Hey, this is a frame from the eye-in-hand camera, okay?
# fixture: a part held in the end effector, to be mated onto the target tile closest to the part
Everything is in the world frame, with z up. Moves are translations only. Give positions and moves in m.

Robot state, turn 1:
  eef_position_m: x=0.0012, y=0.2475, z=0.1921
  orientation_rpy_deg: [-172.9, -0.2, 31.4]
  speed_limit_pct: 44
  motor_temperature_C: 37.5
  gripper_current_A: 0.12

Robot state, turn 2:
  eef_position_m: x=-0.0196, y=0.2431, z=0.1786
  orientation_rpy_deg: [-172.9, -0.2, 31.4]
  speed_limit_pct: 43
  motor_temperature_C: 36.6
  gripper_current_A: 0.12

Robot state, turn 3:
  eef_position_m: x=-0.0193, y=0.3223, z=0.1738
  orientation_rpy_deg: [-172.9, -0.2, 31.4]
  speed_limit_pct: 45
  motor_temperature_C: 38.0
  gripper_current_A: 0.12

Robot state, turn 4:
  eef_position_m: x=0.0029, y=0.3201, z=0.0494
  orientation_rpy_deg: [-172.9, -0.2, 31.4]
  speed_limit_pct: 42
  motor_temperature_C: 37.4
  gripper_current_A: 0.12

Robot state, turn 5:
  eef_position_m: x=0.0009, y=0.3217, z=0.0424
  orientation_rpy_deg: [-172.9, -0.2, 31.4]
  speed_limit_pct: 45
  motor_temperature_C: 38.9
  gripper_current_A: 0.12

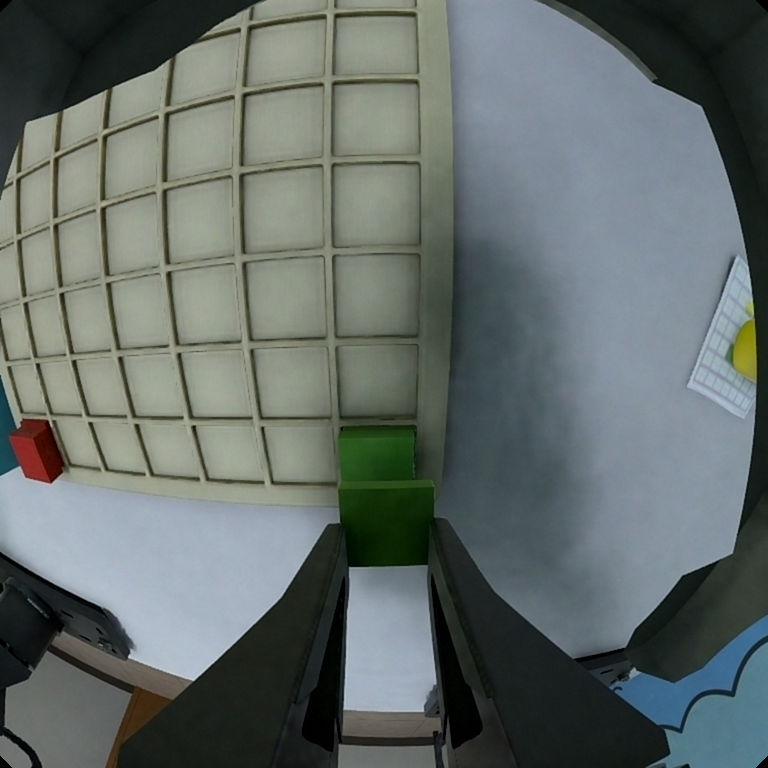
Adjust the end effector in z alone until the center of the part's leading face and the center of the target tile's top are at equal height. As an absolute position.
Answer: x=0.0009, y=0.3217, z=0.0166

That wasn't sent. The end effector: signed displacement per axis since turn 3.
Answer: x=0.0202, y=-0.0006, z=-0.1314
